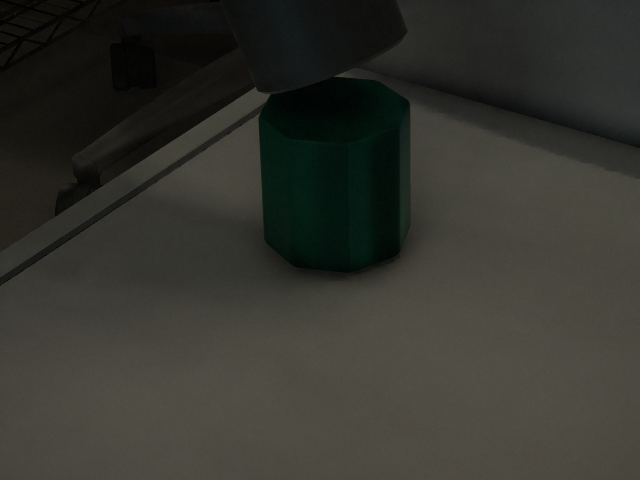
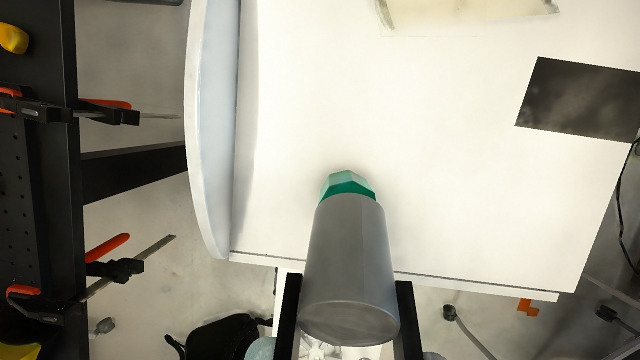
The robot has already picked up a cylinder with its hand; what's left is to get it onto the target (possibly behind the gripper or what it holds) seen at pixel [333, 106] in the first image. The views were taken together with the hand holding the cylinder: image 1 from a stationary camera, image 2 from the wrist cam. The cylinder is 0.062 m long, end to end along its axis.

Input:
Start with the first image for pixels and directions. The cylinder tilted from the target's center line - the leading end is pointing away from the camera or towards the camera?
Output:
towards
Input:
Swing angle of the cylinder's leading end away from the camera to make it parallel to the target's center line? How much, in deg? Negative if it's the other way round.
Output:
16
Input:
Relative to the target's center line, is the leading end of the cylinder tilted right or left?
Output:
right
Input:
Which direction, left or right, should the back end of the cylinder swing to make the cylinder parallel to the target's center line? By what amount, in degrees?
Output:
right, 20 degrees
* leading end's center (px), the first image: (333, 63)
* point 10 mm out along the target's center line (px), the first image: (333, 73)
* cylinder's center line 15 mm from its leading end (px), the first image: (312, 10)
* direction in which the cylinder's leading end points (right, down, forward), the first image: [0.37, 0.90, 0.24]
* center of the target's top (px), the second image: (348, 211)
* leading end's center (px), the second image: (349, 218)
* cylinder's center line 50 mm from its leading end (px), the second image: (347, 299)
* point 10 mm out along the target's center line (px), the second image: (349, 216)
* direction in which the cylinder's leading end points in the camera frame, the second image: [0.11, -0.62, 0.78]
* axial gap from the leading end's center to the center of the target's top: 1.30 cm
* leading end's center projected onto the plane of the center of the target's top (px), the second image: (347, 211)
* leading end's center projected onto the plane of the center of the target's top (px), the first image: (334, 106)
